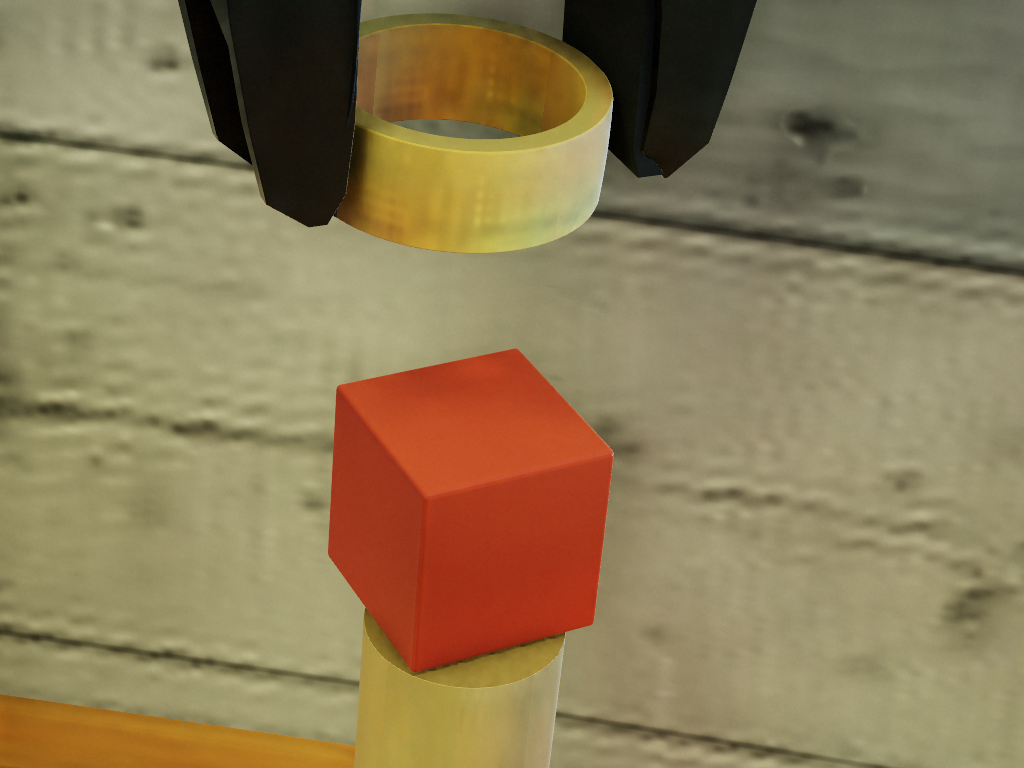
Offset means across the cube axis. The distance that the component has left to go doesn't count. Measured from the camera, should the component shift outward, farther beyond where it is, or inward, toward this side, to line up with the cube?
Inward
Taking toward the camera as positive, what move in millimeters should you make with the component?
10.8 mm
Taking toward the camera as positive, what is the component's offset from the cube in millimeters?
-10.8 mm
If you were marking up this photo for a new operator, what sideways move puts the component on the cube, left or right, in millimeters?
Right, 6.0 mm
